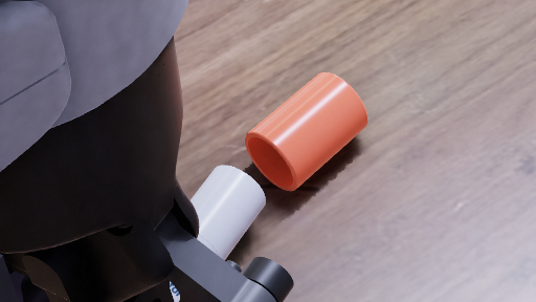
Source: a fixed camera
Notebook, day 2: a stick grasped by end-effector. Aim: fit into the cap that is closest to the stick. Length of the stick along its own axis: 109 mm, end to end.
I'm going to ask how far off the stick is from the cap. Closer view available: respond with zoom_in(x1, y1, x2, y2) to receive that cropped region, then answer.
zoom_in(120, 110, 310, 300)
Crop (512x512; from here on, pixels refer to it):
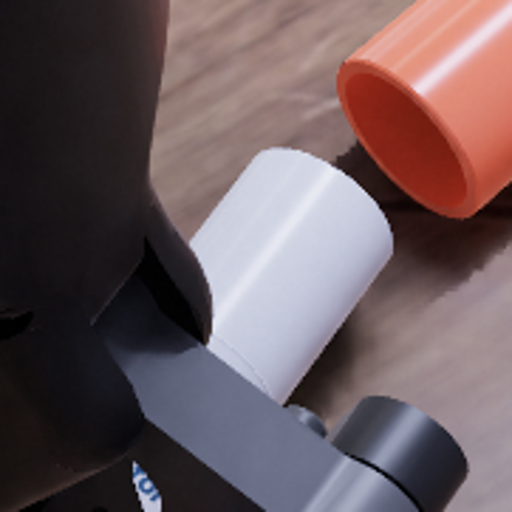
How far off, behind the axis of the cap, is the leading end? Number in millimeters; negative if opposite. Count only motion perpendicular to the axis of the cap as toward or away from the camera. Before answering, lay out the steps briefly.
Leading end at (322, 207), cap at (405, 140)
Gap along the axis ≈ 15.3 mm
Pushed straight in, it lands at (410, 132)
Its miss has a component of 9.1 px toward the viewer
Scale that way ≈ 3.09 px/mm
Offset = 9.1 / 3.09 = 2.9 mm
=> -2.9
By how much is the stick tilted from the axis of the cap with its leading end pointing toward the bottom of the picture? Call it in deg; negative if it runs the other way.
-11
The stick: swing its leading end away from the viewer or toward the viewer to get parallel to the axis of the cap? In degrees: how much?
toward, 8°
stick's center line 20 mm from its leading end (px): (234, 324)
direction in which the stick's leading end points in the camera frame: [0.52, -0.69, 0.51]
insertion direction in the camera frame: [0.70, -0.60, 0.39]
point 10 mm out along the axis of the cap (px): (349, 189)
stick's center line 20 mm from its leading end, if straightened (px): (204, 308)
